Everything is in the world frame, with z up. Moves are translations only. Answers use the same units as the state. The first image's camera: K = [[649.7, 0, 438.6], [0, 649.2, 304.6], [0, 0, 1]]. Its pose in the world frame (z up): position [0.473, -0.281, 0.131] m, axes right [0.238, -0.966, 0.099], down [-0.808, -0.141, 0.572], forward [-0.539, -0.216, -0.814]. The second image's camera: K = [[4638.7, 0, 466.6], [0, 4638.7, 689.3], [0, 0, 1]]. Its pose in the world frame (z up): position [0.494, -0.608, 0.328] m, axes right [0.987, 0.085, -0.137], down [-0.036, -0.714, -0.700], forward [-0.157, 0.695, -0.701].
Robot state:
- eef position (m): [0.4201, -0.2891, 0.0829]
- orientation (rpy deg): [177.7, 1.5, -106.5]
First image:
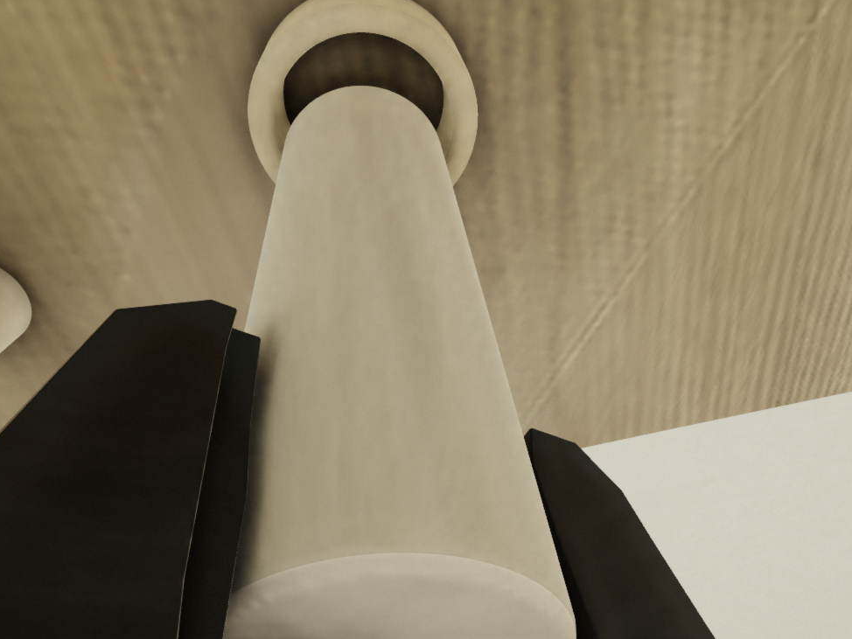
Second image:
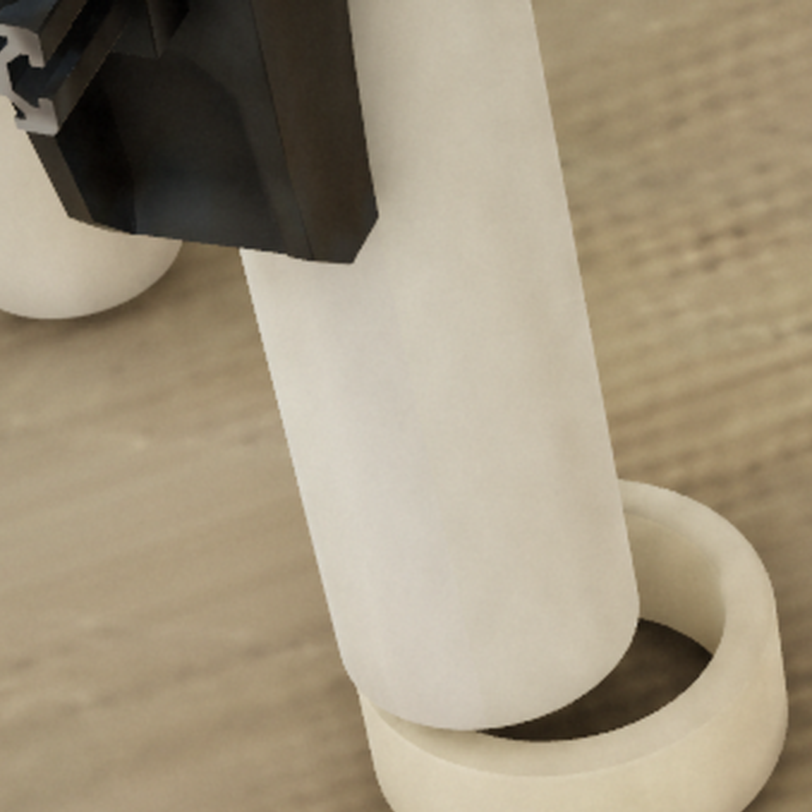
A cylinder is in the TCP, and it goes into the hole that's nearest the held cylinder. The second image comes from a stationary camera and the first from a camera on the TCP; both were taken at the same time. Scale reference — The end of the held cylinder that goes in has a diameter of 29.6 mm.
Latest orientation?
[177.7, 1.5, -106.5]

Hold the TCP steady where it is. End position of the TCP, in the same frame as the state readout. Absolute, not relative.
[0.4201, -0.2891, 0.0829]

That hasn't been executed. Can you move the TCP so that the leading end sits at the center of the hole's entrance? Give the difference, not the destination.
[0.0069, 0.0010, -0.0006]
